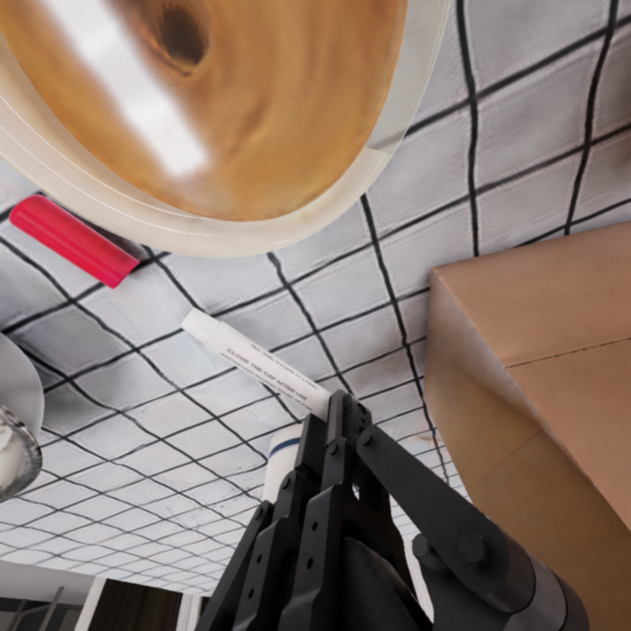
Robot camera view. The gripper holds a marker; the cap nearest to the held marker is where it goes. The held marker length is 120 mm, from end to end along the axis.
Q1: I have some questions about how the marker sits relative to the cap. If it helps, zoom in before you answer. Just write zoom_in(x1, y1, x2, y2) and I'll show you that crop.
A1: zoom_in(80, 190, 290, 400)
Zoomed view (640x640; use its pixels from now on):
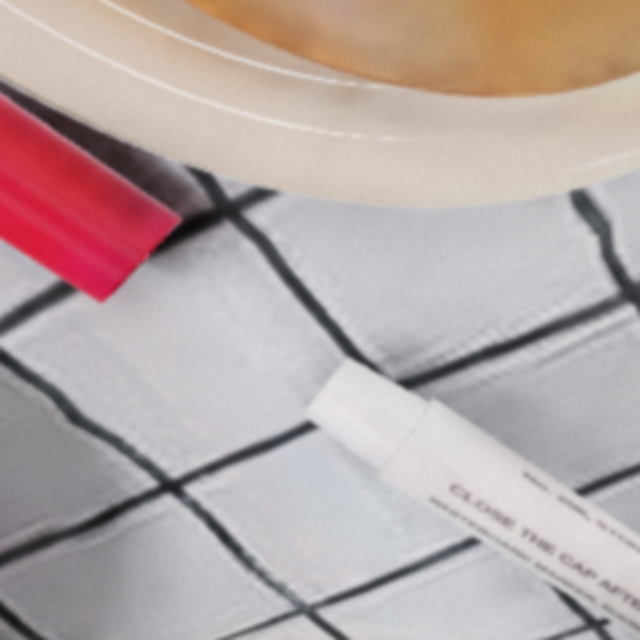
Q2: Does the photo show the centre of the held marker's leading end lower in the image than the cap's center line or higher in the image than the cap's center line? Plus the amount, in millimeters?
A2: Lower, 0.3 mm
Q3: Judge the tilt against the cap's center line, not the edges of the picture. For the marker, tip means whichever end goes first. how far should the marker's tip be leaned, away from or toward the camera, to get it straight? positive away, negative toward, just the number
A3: -14°
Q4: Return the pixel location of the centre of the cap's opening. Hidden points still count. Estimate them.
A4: [142, 260]
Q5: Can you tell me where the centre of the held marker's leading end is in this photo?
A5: [325, 385]
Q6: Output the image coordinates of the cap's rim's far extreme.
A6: [143, 261]
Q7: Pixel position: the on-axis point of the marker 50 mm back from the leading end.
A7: [584, 552]
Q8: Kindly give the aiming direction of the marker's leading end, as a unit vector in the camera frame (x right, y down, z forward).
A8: [-0.75, -0.58, -0.31]
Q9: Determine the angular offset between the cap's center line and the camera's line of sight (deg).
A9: 89°
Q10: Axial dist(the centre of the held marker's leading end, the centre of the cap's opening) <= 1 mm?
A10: No
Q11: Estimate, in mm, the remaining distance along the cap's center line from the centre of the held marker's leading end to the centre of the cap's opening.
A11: 28.9 mm
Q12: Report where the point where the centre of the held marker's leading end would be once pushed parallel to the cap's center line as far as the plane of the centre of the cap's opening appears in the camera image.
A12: [140, 262]
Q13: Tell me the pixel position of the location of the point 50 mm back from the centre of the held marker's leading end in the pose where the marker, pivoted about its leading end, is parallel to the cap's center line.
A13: [560, 542]
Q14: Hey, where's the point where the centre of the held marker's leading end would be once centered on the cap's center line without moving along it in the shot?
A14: [320, 379]
